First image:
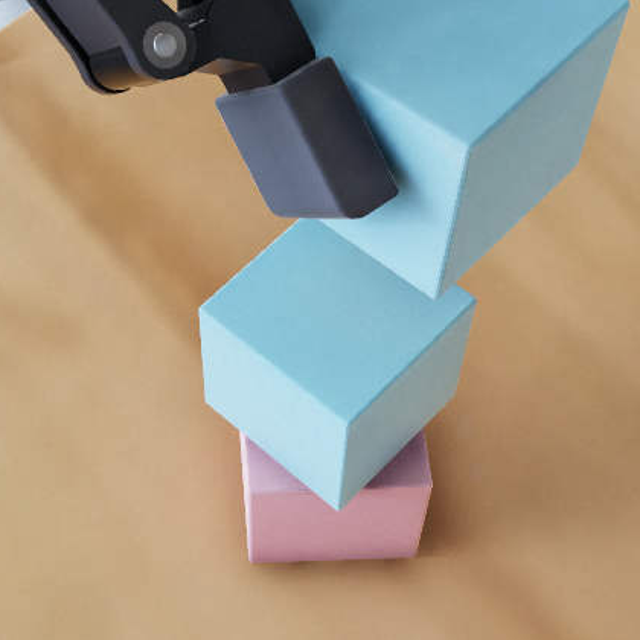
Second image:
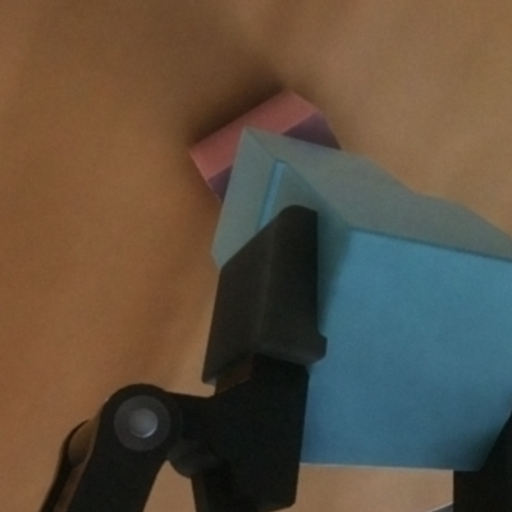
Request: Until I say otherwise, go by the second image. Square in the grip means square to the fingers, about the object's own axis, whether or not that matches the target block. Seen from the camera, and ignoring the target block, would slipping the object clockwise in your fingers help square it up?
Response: Yes

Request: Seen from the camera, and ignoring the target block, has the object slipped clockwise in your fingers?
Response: No

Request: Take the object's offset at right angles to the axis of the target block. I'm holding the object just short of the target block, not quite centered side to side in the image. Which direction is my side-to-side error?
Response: Leftward.

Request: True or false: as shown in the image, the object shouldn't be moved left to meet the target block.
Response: True

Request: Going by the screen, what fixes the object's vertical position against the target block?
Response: Bring it lower
